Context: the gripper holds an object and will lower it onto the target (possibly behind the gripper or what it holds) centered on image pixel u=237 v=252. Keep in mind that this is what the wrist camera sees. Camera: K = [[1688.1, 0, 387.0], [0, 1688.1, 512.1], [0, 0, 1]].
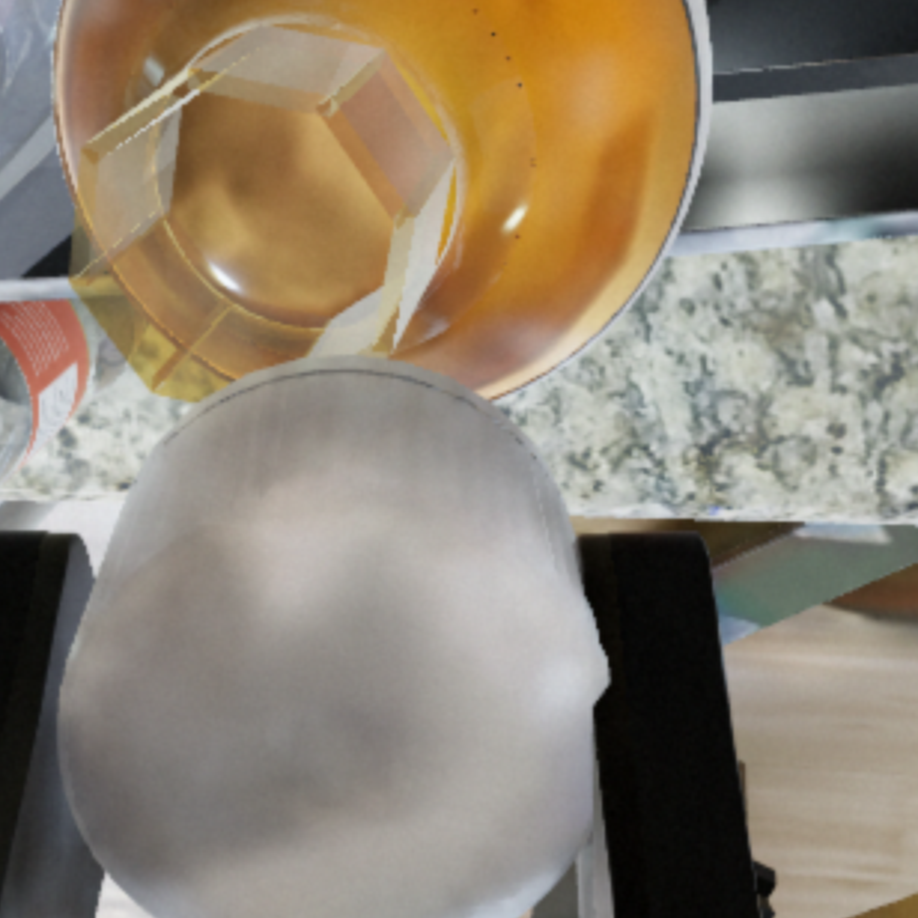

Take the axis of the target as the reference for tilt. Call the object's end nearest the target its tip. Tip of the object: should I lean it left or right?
Right.
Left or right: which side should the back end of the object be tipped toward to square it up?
Left
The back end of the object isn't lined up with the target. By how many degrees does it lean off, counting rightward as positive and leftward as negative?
+10°
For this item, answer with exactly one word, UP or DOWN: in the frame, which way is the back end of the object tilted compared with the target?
UP
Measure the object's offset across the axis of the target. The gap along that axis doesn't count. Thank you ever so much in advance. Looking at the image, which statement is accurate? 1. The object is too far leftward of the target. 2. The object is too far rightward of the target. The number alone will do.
2
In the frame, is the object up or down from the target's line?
It's down from the line in the frame.
